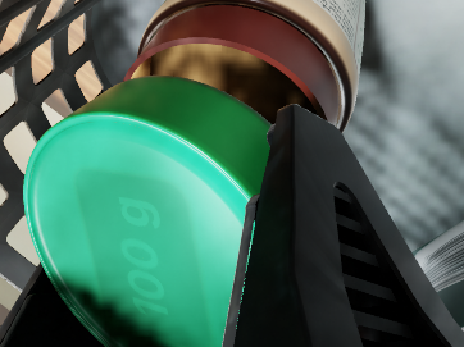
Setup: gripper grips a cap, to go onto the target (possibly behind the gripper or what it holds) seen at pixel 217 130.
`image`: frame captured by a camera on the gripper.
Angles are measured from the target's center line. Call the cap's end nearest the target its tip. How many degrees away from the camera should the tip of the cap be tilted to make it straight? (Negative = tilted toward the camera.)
-10.0°

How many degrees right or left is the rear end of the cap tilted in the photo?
11.9° left.

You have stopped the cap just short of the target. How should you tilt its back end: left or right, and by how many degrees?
Right, 11.9°

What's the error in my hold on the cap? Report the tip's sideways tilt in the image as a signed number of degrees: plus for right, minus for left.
11.9°

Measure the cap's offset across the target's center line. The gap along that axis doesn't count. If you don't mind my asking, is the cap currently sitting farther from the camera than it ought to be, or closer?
farther

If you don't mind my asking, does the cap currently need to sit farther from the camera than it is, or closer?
closer
